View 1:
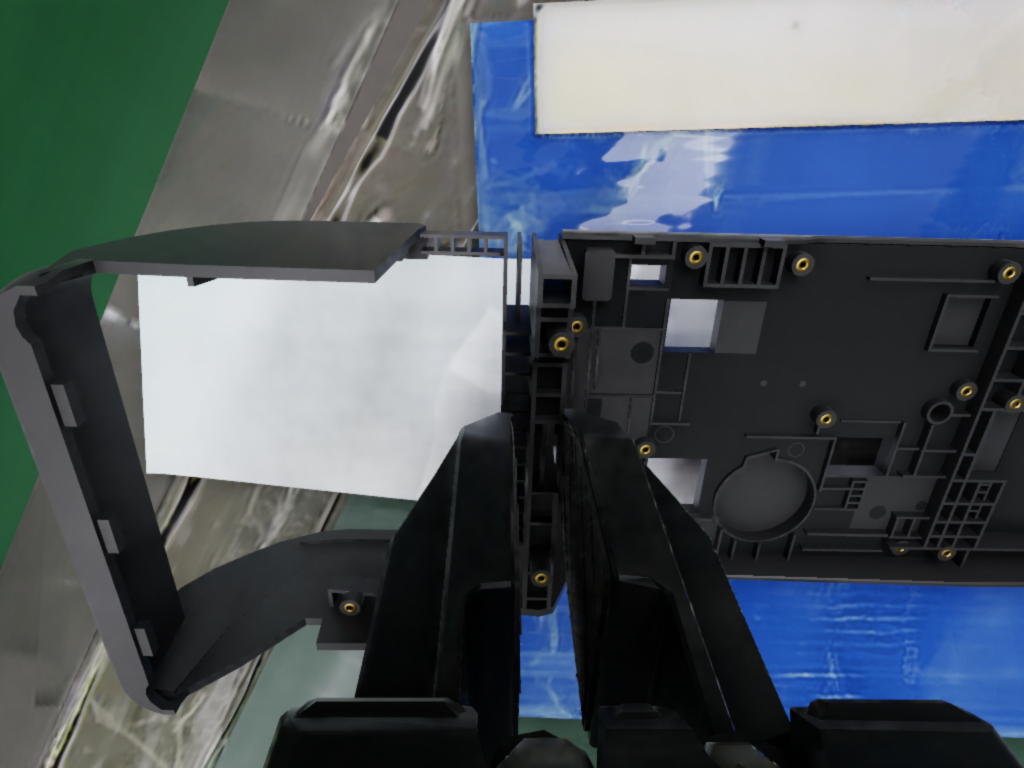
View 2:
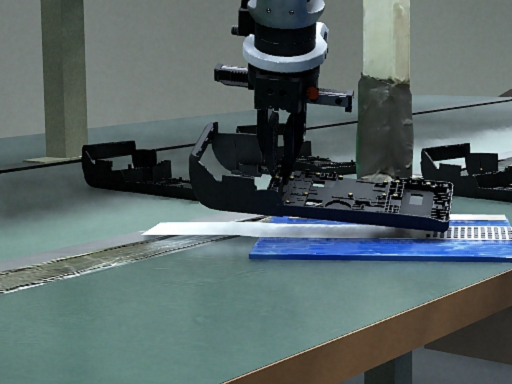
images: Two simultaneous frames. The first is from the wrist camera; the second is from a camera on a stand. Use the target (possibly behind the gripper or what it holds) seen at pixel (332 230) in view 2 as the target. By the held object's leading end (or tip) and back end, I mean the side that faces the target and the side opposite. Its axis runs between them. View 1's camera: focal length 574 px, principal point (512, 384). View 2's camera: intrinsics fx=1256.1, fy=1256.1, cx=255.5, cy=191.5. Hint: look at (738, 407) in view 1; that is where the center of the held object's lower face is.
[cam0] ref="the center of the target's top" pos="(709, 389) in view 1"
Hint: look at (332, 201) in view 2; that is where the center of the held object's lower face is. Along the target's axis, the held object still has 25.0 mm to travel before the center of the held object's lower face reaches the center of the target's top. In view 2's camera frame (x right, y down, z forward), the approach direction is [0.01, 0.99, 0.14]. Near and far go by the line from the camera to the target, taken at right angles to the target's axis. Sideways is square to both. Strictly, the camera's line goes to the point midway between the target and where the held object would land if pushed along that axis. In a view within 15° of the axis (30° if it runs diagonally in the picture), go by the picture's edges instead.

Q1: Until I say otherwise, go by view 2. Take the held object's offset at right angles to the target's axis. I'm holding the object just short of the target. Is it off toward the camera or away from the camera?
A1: It's off toward the camera.
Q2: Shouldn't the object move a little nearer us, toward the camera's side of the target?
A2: No
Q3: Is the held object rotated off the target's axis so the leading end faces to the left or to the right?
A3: Left
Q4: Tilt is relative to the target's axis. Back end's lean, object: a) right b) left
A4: a
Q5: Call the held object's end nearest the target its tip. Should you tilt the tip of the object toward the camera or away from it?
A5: toward
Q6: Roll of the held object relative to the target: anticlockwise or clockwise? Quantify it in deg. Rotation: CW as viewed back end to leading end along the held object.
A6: Clockwise, 1°
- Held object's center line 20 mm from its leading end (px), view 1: (777, 455)
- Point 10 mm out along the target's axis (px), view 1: (720, 394)
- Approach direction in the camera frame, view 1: [0.08, -0.11, 0.99]
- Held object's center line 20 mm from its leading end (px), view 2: (333, 179)
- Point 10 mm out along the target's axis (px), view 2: (332, 218)
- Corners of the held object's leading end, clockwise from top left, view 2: (227, 171), (452, 193), (447, 234), (208, 209)
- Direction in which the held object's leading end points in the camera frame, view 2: [-0.02, 0.90, 0.44]
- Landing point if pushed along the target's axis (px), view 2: (332, 230)
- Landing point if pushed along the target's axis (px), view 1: (708, 392)
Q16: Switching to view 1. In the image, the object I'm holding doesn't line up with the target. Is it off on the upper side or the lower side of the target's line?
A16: lower
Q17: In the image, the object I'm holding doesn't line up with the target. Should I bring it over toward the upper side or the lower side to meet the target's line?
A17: upper
